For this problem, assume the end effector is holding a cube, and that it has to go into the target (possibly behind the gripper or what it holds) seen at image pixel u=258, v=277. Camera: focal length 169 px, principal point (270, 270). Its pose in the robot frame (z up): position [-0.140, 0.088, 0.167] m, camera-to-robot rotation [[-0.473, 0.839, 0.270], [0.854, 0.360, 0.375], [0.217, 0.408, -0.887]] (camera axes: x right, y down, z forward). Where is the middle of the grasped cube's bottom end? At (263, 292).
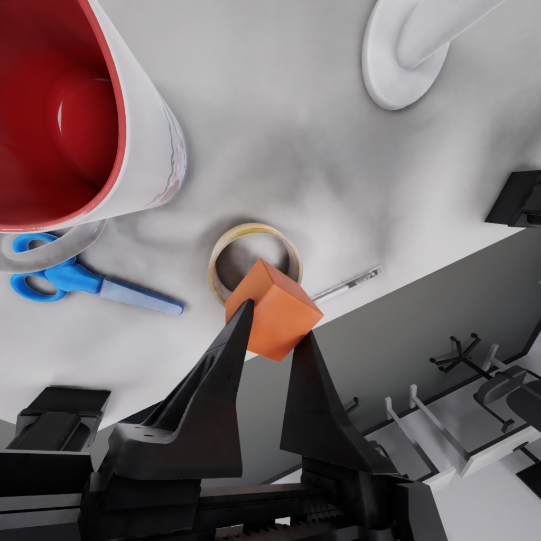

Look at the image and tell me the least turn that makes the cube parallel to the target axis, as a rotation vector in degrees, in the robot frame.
[1, 1, 0]
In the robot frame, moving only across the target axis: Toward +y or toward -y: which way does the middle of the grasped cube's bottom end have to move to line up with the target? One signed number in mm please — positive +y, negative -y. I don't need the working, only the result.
-11.1
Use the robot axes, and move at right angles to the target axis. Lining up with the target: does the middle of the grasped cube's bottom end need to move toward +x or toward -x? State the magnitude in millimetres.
11.6 mm -x
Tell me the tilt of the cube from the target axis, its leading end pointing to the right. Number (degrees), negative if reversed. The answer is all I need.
-1
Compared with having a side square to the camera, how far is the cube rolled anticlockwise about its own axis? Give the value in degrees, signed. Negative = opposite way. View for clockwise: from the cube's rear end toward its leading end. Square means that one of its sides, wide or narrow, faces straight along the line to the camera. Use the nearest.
+34
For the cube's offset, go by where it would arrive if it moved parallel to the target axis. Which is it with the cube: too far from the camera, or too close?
Too far from the camera, 16.1 mm.
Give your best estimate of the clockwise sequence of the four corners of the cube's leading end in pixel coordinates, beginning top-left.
(259, 256), (299, 284), (266, 322), (224, 301)
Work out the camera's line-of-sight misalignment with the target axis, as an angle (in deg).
28
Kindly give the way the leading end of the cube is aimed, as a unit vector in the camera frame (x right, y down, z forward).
[-0.24, -0.40, 0.88]
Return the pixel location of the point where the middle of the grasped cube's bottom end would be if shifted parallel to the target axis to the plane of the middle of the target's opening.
(263, 291)
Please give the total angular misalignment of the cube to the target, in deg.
1
